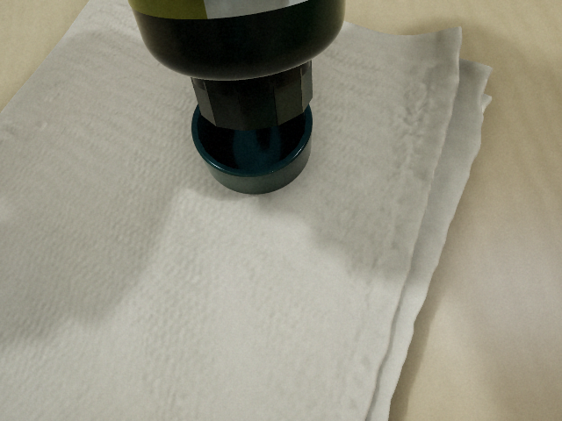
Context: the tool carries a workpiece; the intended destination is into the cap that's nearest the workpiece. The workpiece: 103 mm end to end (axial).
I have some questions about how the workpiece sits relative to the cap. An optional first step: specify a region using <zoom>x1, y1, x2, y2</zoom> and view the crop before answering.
<zoom>140, 0, 450, 310</zoom>
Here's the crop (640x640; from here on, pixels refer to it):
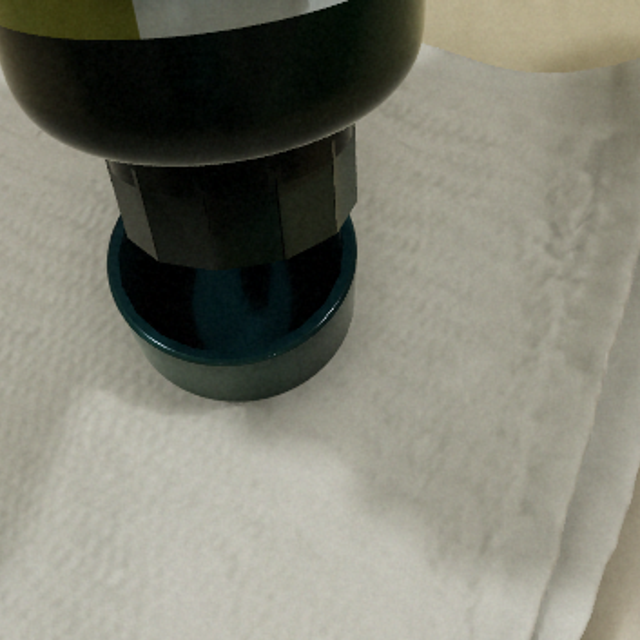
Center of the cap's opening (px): (230, 249)
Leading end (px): (240, 203)
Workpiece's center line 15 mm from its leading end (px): (223, 96)
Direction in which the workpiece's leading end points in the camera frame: [0.09, 0.69, 0.72]
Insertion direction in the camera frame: [0.06, 0.32, 0.94]
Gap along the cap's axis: 8.8 mm
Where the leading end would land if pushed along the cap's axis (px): (247, 239)
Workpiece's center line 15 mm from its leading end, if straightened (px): (224, 128)
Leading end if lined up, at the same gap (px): (221, 214)
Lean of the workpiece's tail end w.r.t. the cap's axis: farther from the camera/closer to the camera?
Farther
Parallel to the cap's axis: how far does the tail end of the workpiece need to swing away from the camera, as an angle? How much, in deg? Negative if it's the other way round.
-25
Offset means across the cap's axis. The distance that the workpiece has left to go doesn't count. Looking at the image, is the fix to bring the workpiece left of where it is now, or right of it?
The fix is to bring it left.
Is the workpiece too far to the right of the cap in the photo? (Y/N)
Y
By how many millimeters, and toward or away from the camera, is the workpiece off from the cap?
1.1 mm away from the camera.
